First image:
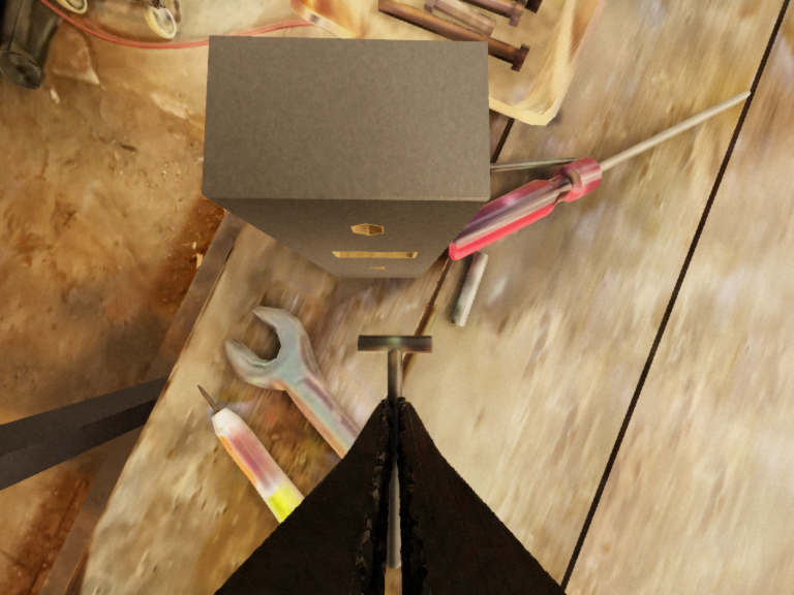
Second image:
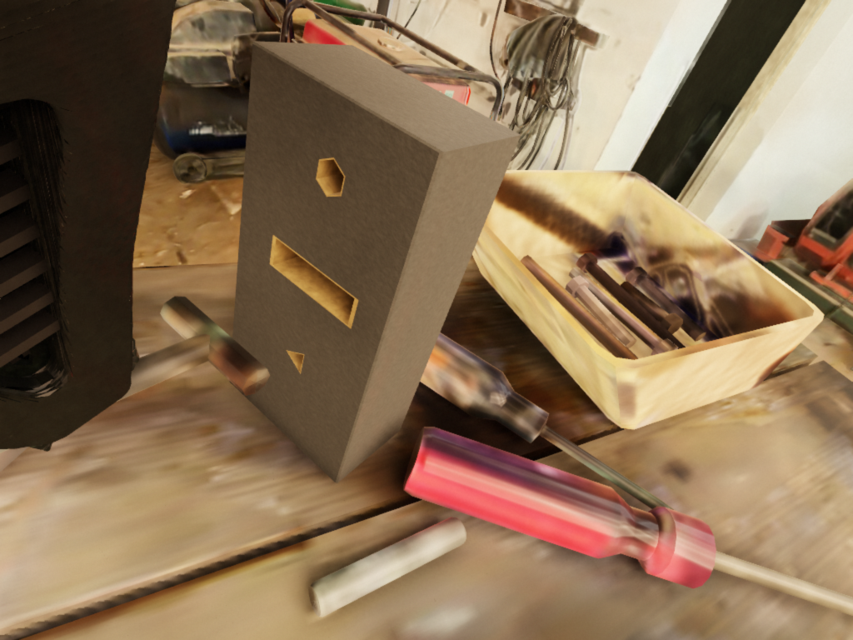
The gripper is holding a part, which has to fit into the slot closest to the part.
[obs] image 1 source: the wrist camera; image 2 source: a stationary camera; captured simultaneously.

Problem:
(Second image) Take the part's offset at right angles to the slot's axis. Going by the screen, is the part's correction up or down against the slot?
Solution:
The correction is up on the screen.

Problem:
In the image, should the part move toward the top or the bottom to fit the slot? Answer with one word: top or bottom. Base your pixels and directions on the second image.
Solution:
top

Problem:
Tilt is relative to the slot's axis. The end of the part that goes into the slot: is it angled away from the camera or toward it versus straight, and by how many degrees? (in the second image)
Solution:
Away from the camera, 1.6°

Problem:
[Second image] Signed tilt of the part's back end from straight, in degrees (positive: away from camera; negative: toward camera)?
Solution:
-1.6°

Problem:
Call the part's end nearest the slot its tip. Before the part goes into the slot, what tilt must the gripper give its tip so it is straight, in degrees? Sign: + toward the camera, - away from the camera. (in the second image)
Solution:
+1.6°

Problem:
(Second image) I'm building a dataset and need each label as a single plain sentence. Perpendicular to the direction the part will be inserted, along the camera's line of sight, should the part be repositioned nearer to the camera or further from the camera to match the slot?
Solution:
It should be repositioned further from the camera.

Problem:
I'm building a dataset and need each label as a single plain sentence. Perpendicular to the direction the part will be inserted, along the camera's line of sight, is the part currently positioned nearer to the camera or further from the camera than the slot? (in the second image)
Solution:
It is positioned nearer to the camera.
